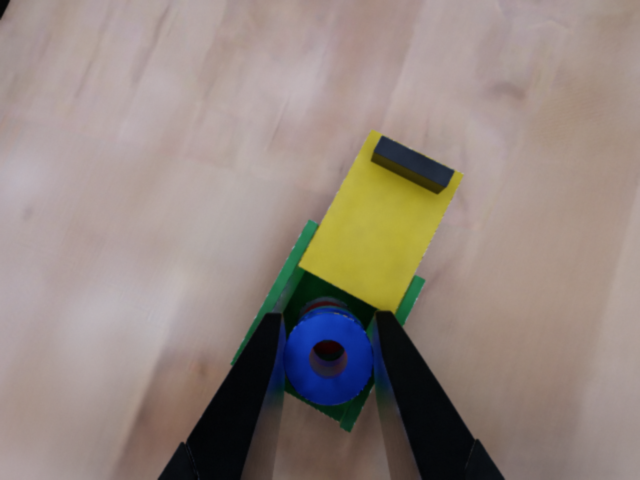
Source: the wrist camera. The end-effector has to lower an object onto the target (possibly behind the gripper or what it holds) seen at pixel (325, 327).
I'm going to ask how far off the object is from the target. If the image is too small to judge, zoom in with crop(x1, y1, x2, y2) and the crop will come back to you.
crop(270, 260, 410, 400)
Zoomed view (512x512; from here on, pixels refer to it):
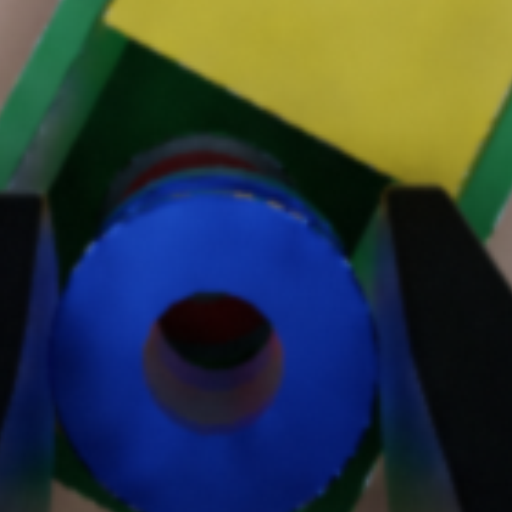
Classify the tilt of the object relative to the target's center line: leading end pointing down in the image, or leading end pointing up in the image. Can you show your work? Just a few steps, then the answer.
Leading end at [216, 309]
10 mm back along its center line: [214, 345]
If it were straight, that would be at [216, 335]
The difference has a component of 10.8 px down in the image
At about 16.39 px/mm, that's 10.8 / 16.39 = 0.7 mm
Its rear end leans asin(0.7 / 10) = 4° that way, so its leading end points up in the image
=> Up
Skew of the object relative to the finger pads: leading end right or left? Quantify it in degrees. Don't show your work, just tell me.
Right, 1°
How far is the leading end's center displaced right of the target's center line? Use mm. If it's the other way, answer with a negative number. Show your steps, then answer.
Leading end at [216, 309], target at [203, 247]
Gap along the axis ≈ 17.7 mm
Pushed straight on, it lands at [217, 274]
Its miss has a component of 14.0 px right
Scale that way ≈ 11.91 px/mm
Offset = 14.0 / 11.91 = 1.2 mm
=> 1.2
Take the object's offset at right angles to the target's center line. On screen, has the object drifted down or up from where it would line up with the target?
Down
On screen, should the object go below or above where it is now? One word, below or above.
above
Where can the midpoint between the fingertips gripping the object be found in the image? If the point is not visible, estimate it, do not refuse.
[214, 223]
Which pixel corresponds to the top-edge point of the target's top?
[202, 132]
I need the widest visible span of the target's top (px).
232 px
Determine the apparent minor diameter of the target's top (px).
224 px
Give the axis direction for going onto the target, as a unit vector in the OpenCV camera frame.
[0.03, 0.13, 0.99]
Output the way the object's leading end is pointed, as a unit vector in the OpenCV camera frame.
[0.04, 0.06, 1.00]
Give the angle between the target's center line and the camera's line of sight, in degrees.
7°
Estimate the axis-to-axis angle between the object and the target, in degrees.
4°
